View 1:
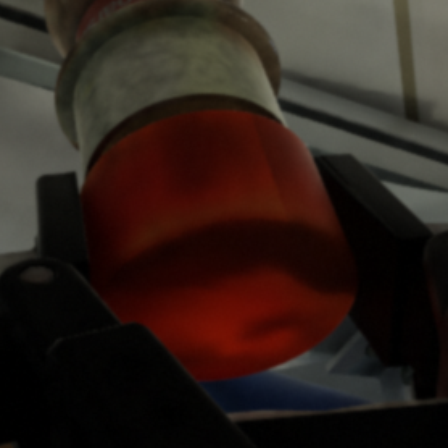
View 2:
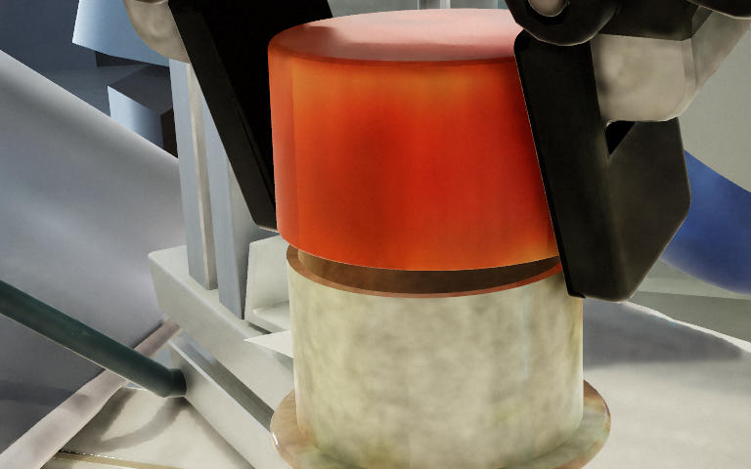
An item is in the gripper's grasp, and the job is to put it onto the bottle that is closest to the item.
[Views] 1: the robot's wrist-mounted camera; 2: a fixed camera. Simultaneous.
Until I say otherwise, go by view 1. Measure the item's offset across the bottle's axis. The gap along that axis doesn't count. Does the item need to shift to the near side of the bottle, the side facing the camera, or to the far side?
near

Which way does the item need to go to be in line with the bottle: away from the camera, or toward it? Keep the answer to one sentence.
It needs to go toward the camera.

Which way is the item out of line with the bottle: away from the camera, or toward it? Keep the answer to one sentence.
It is out of line away from the camera.

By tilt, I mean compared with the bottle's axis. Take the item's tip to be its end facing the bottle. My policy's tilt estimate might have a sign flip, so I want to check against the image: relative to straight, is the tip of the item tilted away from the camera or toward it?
The tip is tilted toward the camera.

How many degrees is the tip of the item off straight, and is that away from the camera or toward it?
2°, toward the camera

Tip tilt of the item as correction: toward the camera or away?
As correction, the tip should be tilted 2° away from the camera.
